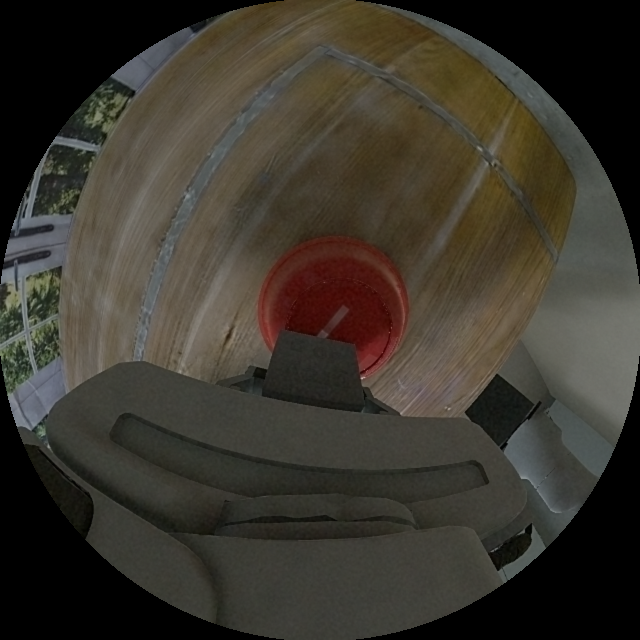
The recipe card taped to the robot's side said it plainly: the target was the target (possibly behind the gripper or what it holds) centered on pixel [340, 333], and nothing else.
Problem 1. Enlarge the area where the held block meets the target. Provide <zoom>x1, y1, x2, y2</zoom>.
<zoom>180, 230, 400, 450</zoom>
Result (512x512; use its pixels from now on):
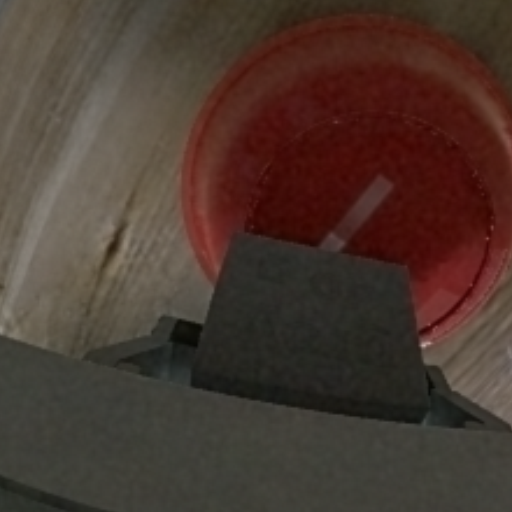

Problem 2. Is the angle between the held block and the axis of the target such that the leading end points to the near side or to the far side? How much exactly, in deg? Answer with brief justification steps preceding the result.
If it were straight, the held block would be seen about 28° from end-on
It's seen about 43° from end-on
Its back end leans 43 - 28 = 15° to the far side, so its leading end points to the near side
Final answer: near side, 15 deg

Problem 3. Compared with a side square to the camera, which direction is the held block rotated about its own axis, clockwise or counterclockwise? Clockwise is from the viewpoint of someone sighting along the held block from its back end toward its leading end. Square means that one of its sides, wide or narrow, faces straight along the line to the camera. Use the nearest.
clockwise

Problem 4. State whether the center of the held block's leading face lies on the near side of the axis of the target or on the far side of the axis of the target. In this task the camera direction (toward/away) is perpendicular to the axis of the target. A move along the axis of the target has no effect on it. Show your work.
Leading end at (302, 313), target at (372, 240)
Gap along the axis ≈ 23.0 mm
Pushed straight on, it lands at (304, 283)
Its miss has a component of 36.3 px to the far side
Scale that way ≈ 2.58 px/mm
Offset = 36.3 / 2.58 = 14.1 mm
Final answer: far side
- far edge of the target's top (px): (377, 325)
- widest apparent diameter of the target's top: 194 px
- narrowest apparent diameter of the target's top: 181 px
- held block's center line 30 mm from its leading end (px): (297, 384)
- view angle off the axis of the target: 21 deg
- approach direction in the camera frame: [-0.01, -0.29, 0.96]
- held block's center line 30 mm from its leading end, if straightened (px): (300, 364)
